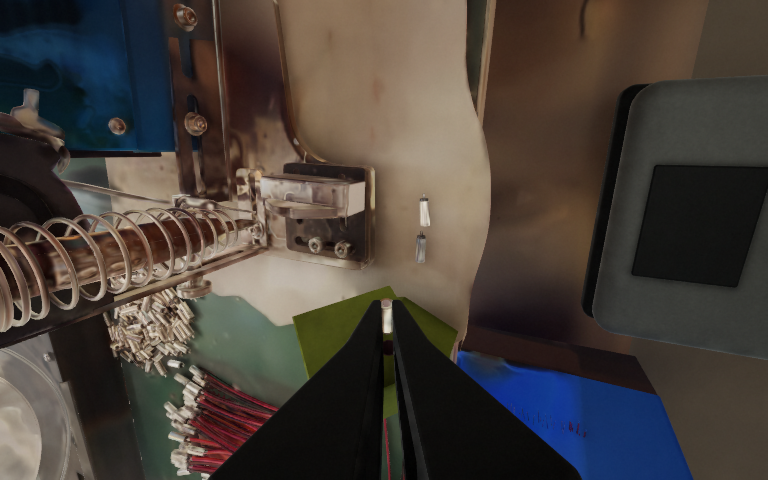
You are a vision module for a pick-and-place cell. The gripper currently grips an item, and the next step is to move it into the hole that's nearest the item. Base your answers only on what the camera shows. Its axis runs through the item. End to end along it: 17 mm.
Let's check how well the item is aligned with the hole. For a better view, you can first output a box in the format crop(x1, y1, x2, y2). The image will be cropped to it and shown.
crop(330, 290, 440, 400)
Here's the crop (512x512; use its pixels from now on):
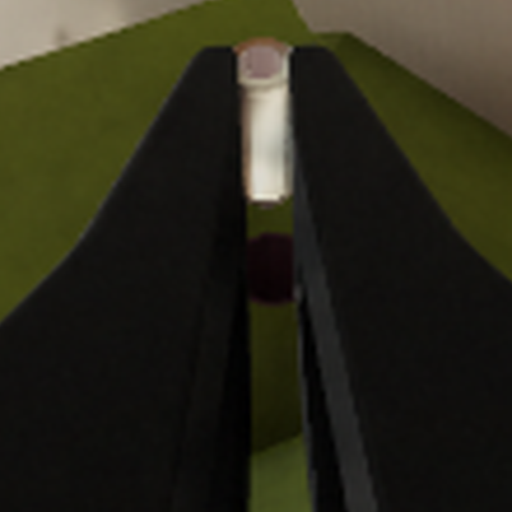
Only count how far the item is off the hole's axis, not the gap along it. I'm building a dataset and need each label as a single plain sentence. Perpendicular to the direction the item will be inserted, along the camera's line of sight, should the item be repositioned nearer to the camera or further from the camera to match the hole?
It should be repositioned further from the camera.
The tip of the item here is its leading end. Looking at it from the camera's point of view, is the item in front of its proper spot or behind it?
front
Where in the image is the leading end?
[267, 204]
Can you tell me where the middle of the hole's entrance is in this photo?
[273, 268]
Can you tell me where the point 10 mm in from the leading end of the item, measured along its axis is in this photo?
[263, 122]
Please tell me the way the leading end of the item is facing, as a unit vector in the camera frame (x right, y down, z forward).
[0.04, 0.78, 0.63]
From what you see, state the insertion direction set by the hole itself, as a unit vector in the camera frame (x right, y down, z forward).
[0.03, 0.80, 0.60]
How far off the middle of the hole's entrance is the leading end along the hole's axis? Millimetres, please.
10.8 mm
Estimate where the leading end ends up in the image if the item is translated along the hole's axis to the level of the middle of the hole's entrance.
[270, 287]
